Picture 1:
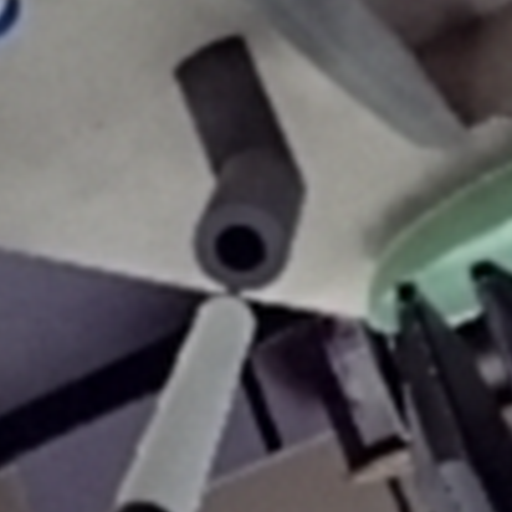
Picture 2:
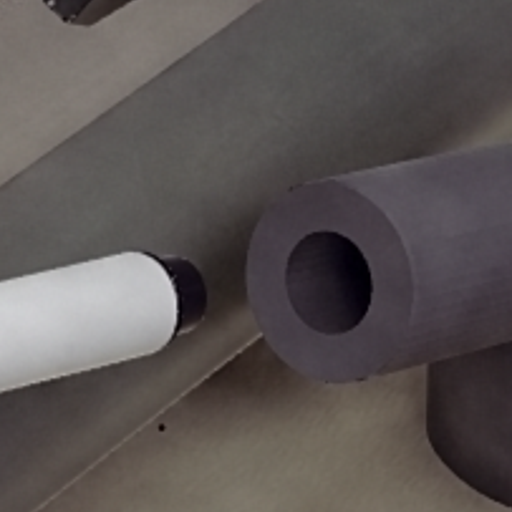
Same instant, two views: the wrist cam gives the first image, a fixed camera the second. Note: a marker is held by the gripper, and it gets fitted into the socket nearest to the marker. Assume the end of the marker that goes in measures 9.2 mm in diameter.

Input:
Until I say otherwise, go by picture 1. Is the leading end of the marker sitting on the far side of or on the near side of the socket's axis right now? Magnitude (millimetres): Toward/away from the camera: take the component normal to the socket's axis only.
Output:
0.3 mm to the far side
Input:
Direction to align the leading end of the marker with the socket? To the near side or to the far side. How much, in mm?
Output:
0.3 mm to the near side
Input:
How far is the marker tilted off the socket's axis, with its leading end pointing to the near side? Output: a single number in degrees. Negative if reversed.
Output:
-5.5
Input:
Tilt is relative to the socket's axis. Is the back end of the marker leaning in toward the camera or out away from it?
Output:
toward
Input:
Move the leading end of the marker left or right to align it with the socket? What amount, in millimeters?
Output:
2.2 mm left
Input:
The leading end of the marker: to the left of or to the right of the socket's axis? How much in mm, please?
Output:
2.2 mm right
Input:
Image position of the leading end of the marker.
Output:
(230, 309)
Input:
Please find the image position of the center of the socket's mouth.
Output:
(240, 248)
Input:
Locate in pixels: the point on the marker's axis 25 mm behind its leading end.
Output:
(208, 369)
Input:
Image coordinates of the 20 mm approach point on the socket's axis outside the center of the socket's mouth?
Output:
(222, 294)
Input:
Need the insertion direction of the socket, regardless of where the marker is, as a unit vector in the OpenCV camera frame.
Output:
[0.23, -0.23, 0.95]
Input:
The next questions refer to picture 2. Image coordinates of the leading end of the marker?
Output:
(178, 293)
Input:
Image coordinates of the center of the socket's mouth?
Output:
(328, 282)
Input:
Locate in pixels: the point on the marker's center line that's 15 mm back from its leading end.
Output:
(66, 320)
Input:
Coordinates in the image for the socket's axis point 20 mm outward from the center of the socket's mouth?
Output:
(203, 312)
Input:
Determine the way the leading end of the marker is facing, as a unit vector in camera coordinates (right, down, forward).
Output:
[0.66, -0.16, 0.73]
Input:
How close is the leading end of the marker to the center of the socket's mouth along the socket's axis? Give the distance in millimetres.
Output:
23.4 mm
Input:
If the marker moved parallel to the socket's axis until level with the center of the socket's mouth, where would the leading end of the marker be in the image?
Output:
(326, 259)
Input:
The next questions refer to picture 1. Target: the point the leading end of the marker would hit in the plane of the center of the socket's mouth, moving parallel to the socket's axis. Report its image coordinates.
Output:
(250, 254)
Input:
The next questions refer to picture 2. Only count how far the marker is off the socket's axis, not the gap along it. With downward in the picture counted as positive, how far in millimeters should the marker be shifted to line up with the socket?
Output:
+2.2 mm
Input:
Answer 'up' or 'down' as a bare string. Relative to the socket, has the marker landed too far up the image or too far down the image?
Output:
up
